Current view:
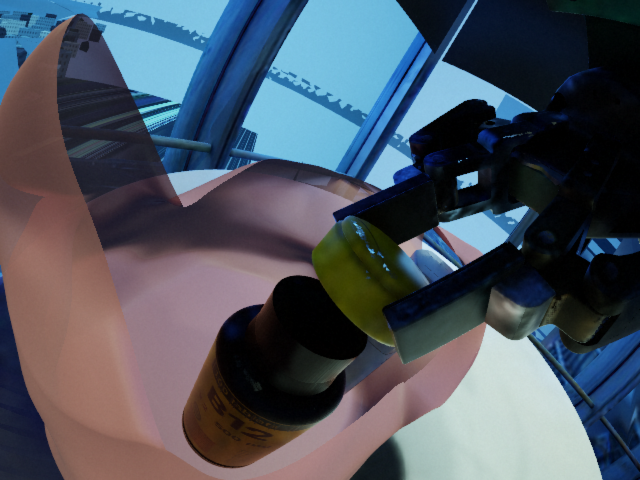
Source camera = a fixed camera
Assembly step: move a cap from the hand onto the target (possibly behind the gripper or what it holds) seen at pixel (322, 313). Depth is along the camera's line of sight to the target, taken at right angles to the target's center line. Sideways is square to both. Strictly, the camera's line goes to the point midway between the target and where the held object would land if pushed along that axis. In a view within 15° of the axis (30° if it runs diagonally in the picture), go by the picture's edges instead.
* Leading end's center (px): (362, 293)
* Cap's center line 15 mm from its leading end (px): (397, 259)
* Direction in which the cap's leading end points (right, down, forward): [-0.65, 0.70, 0.30]
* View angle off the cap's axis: 71°
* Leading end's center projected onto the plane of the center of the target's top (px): (348, 309)
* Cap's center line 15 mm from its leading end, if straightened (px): (391, 257)
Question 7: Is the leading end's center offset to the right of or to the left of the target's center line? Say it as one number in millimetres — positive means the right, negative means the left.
5.1
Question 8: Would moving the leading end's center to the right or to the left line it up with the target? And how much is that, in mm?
Left, 5.1 mm
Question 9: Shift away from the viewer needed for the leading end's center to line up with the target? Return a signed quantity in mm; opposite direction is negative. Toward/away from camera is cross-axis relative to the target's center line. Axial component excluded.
-10.3
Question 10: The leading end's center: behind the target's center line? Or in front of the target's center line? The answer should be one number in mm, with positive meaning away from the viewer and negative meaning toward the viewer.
10.3
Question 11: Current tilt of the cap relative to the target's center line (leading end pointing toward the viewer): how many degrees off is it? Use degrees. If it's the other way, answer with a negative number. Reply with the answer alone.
9
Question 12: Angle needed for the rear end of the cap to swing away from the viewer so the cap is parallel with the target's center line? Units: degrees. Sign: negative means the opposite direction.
-9
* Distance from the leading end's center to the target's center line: 11.6 mm
